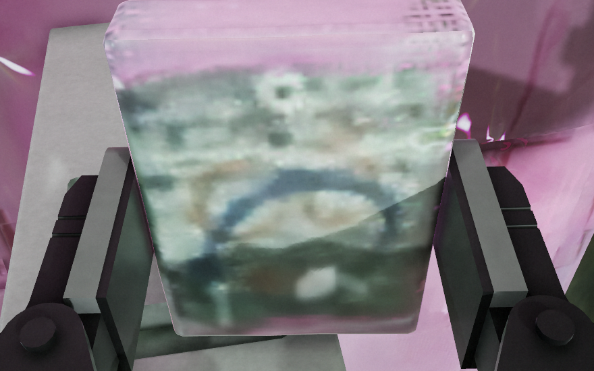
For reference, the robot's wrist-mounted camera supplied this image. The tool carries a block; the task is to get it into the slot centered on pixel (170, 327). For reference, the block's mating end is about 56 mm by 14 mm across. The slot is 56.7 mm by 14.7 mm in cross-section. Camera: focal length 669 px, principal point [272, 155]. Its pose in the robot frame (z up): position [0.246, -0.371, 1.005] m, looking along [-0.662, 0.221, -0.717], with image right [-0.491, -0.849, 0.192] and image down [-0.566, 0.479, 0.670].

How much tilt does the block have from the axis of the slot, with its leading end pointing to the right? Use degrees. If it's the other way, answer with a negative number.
1
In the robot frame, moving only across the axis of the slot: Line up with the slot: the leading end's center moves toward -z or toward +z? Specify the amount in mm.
5.3 mm -z
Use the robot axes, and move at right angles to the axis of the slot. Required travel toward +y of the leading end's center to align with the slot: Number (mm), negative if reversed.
26.0
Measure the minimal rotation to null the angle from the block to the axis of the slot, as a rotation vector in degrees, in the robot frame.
[-1, -1, -1]
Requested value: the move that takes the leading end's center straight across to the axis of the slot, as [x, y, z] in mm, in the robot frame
[14.2, 26.0, -5.3]
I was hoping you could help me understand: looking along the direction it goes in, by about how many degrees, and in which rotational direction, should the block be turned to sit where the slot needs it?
9° counterclockwise
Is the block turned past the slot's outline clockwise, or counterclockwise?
clockwise
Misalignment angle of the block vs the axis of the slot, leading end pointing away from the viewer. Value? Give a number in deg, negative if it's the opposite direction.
-1
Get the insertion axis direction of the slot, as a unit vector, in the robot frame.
[-0.88, 0.48, 0.00]
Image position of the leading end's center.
[294, 313]
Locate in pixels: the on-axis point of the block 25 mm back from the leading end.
[293, 245]
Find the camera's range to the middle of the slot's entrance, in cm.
16.8 cm
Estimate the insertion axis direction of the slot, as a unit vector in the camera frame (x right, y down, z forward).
[0.02, 0.73, 0.69]
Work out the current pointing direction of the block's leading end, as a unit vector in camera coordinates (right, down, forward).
[0.04, 0.74, 0.67]
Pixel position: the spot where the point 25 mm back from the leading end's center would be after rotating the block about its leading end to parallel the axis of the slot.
[294, 246]
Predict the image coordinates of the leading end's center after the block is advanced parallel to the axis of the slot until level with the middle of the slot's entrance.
[294, 323]
